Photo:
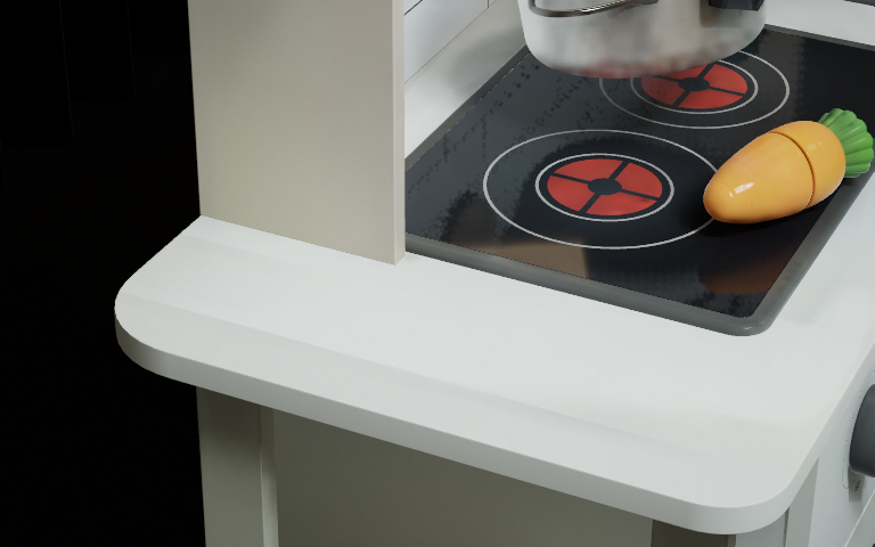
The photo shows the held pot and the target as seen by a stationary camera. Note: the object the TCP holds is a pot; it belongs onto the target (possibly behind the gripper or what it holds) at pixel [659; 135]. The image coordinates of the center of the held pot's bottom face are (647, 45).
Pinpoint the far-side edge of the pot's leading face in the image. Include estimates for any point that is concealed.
(652, 15)
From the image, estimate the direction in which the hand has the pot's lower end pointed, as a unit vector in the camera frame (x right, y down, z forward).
[0.14, 0.92, 0.38]
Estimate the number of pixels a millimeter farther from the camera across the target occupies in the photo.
1.0
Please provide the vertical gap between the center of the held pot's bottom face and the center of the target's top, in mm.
40.3 mm
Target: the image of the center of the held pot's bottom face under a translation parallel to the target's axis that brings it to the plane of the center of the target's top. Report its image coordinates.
(643, 124)
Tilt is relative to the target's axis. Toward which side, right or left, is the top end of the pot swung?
left
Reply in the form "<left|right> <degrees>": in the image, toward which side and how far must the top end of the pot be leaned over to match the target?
right 9
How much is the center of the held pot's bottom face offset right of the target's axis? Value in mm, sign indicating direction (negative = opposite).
-7.9
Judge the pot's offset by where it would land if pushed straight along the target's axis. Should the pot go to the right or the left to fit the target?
It should go to the right.
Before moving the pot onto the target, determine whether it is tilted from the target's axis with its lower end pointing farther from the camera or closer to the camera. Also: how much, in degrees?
Closer, 8 deg
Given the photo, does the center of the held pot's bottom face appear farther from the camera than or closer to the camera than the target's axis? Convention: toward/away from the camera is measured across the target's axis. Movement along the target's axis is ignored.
Farther
